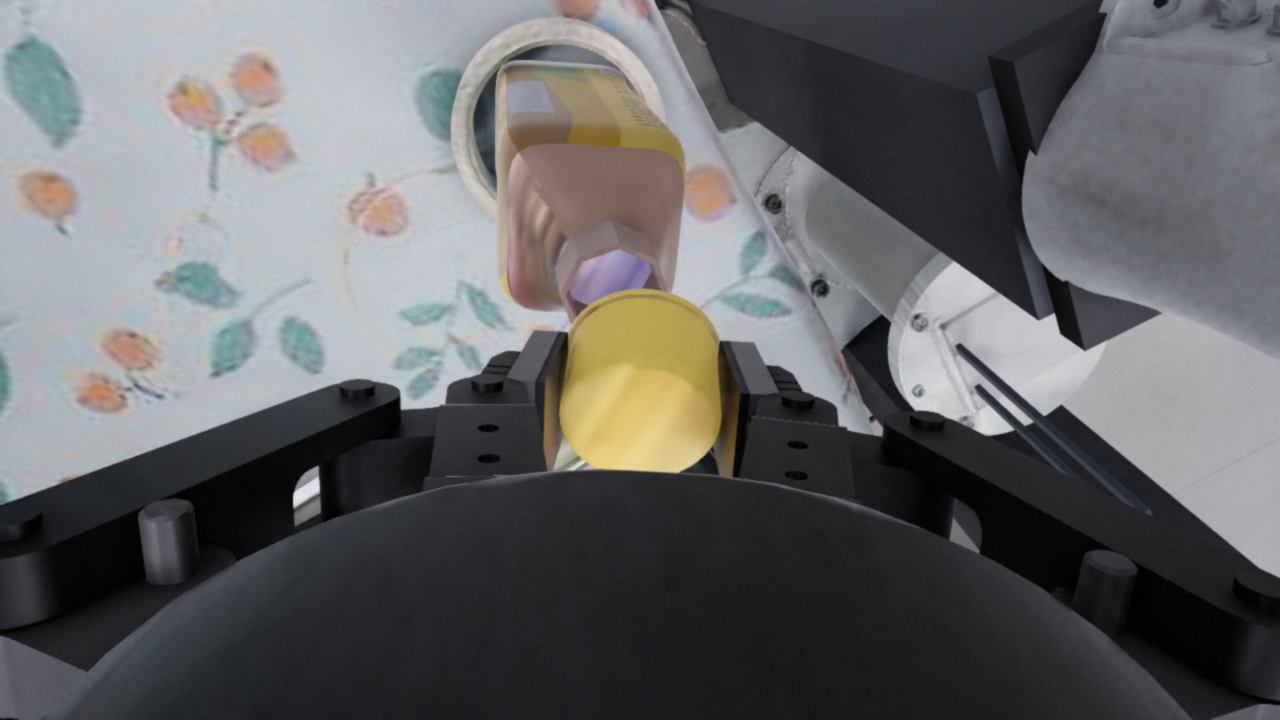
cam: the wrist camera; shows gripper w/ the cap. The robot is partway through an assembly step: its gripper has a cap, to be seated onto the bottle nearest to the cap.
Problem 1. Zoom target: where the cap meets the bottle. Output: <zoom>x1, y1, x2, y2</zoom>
<zoom>440, 190, 750, 500</zoom>
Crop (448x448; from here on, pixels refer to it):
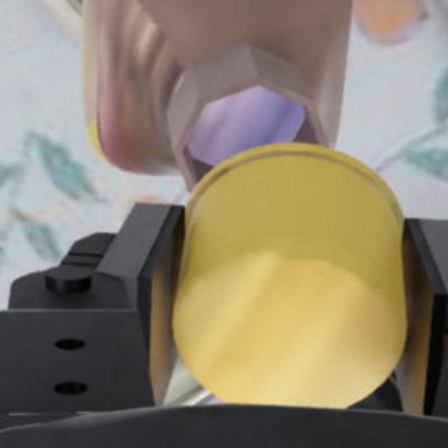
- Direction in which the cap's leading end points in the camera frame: [0.03, -0.60, 0.80]
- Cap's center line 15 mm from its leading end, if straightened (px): (310, 287)
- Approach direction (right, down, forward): [-0.15, -0.44, 0.88]
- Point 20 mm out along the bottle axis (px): (269, 203)

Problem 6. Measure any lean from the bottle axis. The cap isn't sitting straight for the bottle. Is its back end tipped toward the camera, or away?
Away

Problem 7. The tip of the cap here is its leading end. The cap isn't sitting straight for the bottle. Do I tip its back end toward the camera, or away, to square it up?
Toward
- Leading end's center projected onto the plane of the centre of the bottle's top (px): (263, 153)

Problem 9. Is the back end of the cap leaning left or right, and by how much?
Left, 13°
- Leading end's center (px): (293, 237)
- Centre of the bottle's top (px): (253, 154)
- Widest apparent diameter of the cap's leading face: 226 px
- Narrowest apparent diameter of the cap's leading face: 182 px
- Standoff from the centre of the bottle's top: 32.3 mm
